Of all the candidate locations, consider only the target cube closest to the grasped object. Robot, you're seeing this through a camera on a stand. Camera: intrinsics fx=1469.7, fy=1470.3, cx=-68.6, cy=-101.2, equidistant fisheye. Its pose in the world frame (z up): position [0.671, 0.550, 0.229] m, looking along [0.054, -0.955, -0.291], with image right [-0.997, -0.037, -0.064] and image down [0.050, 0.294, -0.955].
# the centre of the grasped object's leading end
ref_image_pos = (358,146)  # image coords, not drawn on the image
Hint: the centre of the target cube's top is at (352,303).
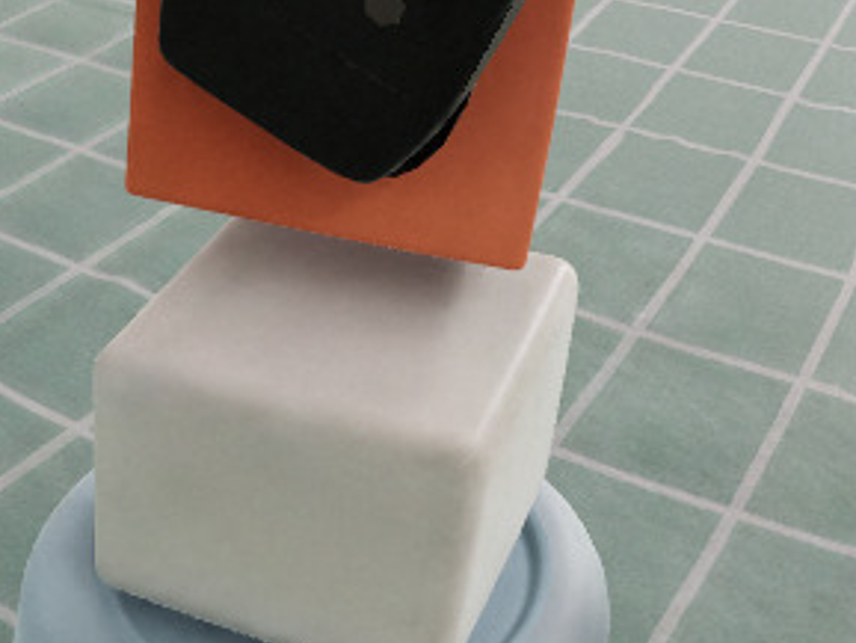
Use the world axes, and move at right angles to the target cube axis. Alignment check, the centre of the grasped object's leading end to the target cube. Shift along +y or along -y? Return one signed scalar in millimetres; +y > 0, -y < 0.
16.2
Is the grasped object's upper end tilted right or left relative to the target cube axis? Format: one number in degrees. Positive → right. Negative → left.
3.9
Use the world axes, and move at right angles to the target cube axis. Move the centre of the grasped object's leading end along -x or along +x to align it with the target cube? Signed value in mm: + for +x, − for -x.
3.8
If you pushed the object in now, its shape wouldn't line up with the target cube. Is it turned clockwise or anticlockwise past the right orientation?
It's turned anticlockwise past it.
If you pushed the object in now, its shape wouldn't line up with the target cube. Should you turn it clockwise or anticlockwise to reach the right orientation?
Turn it clockwise.
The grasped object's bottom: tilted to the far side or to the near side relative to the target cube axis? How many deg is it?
far side, 0.7 deg
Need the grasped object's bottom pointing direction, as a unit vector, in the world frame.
[0.06, -0.03, -1.00]
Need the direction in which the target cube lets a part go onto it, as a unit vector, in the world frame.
[0.00, 0.00, -1.00]
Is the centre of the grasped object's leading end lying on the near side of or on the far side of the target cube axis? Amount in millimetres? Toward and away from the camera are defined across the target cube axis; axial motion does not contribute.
far side, 16.6 mm
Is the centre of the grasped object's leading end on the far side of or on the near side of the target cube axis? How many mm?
far side, 16.6 mm
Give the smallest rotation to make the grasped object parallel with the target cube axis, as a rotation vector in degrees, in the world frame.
[2, 4, 0]
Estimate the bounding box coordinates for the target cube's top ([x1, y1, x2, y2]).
[88, 183, 582, 461]
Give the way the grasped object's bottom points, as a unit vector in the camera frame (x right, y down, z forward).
[0.00, 0.95, 0.32]
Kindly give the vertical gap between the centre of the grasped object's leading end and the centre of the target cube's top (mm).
6.7 mm
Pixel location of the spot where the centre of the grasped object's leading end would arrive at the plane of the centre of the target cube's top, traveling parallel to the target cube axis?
(354,209)
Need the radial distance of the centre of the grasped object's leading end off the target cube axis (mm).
16.6 mm
